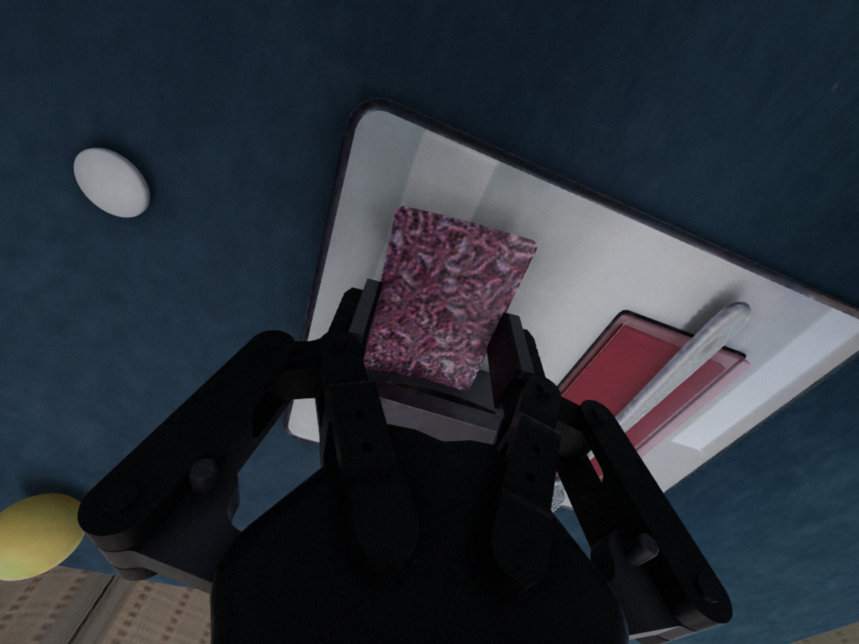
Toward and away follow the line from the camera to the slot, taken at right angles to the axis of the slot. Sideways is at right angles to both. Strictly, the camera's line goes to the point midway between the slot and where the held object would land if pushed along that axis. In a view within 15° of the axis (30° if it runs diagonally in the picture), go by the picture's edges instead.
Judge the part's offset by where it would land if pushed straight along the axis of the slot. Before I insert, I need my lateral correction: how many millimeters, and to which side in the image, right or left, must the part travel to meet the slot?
17.1 mm, right

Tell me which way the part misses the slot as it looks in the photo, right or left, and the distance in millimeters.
Left, 17.1 millimeters

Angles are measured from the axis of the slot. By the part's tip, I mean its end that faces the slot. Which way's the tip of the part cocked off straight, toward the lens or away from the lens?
Away

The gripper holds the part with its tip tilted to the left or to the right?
The tip is tilted to the right.

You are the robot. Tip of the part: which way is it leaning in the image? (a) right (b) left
a

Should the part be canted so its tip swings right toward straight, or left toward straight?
Left
